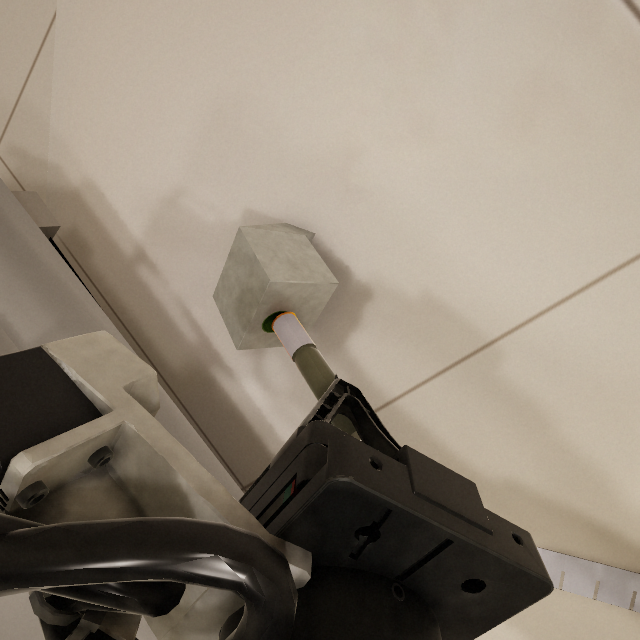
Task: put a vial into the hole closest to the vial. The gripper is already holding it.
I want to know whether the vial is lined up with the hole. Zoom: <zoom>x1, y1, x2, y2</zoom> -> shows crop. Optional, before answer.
<zoom>220, 270, 370, 420</zoom>
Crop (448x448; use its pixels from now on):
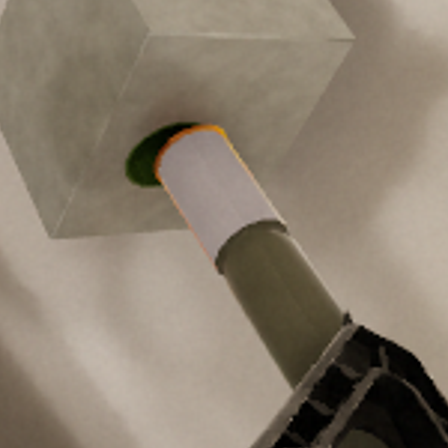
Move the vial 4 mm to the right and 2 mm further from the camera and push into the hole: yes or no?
No. That move goes the wrong way. Swing the vial's back end 3° to the left and 4° further from the camera, pivoting on its leading end. Move the vial 4 mm to the left and 2 mm further from the camera. Then slide it straight in.
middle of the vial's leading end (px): (191, 155)
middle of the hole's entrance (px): (169, 155)
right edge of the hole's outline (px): (208, 133)
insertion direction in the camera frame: [-0.45, -0.72, 0.53]
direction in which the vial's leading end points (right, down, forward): [-0.48, -0.65, 0.59]
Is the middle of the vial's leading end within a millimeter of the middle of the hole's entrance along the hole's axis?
no
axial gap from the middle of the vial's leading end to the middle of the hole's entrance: 4 mm
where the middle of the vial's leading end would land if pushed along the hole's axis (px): (183, 141)
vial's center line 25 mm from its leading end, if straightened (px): (246, 254)
